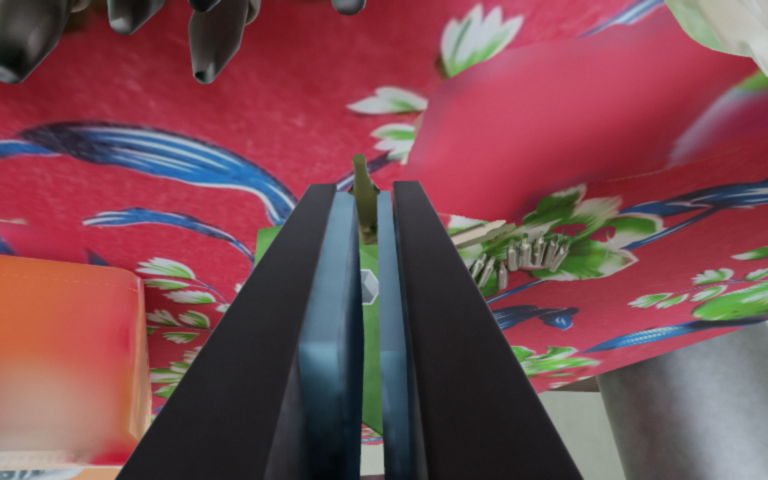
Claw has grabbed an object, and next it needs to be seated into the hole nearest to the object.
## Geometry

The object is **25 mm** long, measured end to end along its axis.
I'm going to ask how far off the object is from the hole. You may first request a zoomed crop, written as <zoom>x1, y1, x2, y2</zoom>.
<zoom>260, 100, 500, 340</zoom>
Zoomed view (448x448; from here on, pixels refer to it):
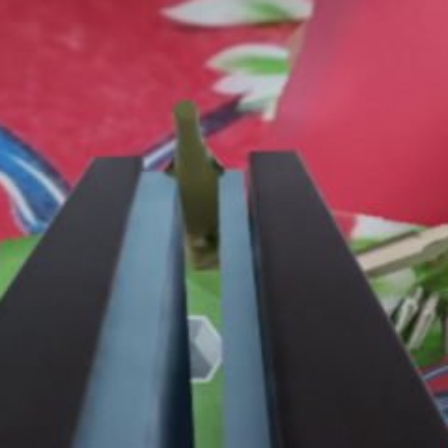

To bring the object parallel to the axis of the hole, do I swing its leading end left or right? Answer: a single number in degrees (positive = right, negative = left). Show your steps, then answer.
Leading end at [207, 254]
20 mm back along its center line: [190, 145]
If it were straight, that would be at [233, 173]
The difference has a component of 43.6 px left
At about 13.29 px/mm, that's 43.6 / 13.29 = 3.3 mm
Its rear end leans asin(3.3 / 20) = 9° that way, so its leading end points right
Final answer: -9

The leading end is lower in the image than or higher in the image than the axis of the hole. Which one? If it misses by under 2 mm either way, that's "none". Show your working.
Leading end at [207, 254], hole at [184, 348]
Gap along the axis ≈ 31.7 mm
Pushed straight in, it lands at [183, 326]
Its miss has a component of 21.9 px toward the top of the picture
Scale that way ≈ 7.42 px/mm
Offset = 21.9 / 7.42 = 3.0 mm
Final answer: Higher

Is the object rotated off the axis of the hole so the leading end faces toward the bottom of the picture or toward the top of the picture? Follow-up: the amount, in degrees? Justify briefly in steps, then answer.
Leading end at [207, 254]
20 mm back along its center line: [190, 145]
If it were straight, that would be at [233, 173]
The difference has a component of 28.0 px toward the top of the picture
At about 12.26 px/mm, that's 28.0 / 12.26 = 2.3 mm
Its rear end leans asin(2.3 / 20) = 7° that way, so its leading end points toward the bottom of the picture
Final answer: Down, 7°
